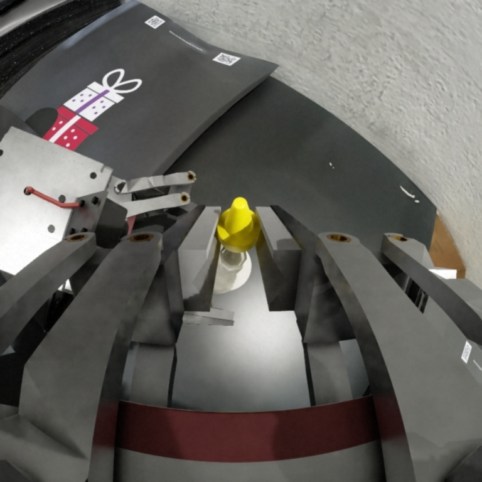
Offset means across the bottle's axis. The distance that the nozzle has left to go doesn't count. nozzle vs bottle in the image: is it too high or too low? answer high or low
high

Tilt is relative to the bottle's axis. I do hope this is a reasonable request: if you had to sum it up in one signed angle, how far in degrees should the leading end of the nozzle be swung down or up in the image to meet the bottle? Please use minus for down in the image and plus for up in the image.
+4.5°

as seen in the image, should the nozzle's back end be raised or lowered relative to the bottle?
it should be lowered.

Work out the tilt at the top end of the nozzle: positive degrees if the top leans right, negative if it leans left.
-8.0°
